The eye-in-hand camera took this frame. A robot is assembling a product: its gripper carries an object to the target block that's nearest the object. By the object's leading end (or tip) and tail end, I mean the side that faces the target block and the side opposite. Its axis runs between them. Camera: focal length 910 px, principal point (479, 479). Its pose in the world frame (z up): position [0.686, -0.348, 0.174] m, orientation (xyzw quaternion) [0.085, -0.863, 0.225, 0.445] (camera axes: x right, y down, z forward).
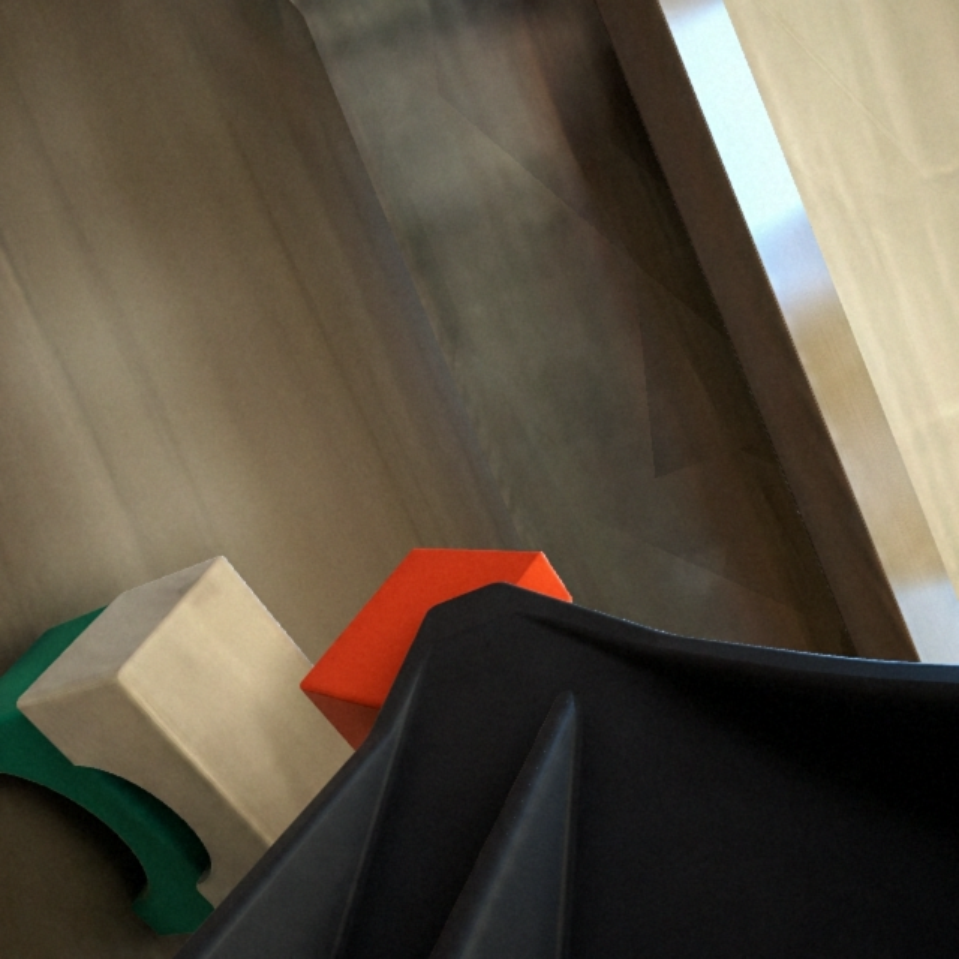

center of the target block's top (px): (292, 742)
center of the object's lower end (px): (458, 738)
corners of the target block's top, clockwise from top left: (224, 548), (422, 794), (361, 940), (116, 673)
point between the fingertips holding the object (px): (570, 738)
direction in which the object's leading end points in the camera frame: [-0.68, 0.06, 0.73]
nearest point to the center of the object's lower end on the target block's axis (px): (397, 717)
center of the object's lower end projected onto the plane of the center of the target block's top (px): (356, 760)

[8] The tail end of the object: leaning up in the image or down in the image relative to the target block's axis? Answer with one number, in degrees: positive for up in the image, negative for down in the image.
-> -16

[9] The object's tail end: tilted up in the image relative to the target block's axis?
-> no

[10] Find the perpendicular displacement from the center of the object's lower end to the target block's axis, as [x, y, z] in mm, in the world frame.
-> [15.4, -1.0, 0.0]

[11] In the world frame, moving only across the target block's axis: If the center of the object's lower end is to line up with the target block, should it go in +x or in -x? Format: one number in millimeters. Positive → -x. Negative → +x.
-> -15.4

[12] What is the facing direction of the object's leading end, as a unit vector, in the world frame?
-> [-0.15, -0.32, -0.93]

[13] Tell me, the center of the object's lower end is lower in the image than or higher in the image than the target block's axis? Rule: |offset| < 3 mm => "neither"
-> lower

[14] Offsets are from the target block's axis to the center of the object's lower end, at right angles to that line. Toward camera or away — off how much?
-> 14.5 mm away from the camera.

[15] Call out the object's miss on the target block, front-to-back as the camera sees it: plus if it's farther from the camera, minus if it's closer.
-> +14.5 mm

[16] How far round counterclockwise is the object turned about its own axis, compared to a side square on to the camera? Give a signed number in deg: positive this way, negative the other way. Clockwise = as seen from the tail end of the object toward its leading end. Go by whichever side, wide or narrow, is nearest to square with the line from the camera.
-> -30

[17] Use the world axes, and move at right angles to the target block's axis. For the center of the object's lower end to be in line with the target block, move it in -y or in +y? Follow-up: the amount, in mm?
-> -y, 1.0 mm

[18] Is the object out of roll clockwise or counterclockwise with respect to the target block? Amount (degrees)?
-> counterclockwise, 3 deg

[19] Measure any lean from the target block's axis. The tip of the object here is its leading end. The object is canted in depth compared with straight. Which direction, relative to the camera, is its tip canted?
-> Away from the camera

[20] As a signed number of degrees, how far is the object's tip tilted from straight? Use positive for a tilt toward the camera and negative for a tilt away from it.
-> -14°
